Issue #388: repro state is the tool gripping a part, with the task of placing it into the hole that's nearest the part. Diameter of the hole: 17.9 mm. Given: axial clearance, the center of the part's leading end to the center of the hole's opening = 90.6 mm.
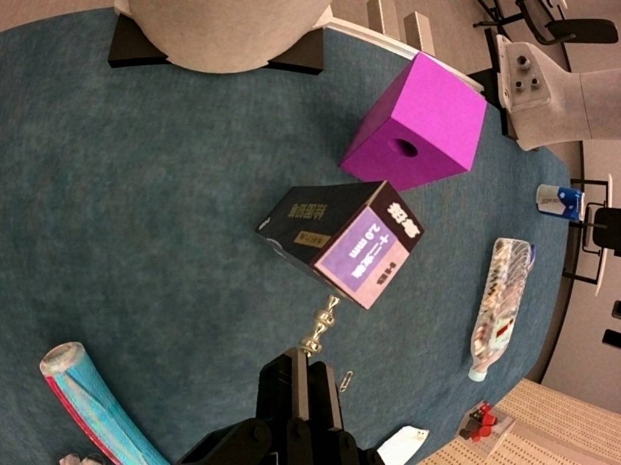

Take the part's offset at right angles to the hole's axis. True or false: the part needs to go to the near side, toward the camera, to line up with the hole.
True
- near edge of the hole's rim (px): [405, 140]

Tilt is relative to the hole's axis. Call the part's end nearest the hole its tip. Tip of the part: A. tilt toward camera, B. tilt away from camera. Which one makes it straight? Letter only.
A

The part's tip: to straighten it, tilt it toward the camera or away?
Toward, by 22°.
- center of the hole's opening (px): [403, 148]
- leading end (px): [335, 296]

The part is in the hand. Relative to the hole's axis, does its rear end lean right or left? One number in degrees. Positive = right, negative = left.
0
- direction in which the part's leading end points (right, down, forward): [0.46, -0.78, 0.43]
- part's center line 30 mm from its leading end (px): [309, 345]
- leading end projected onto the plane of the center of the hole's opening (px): [400, 152]
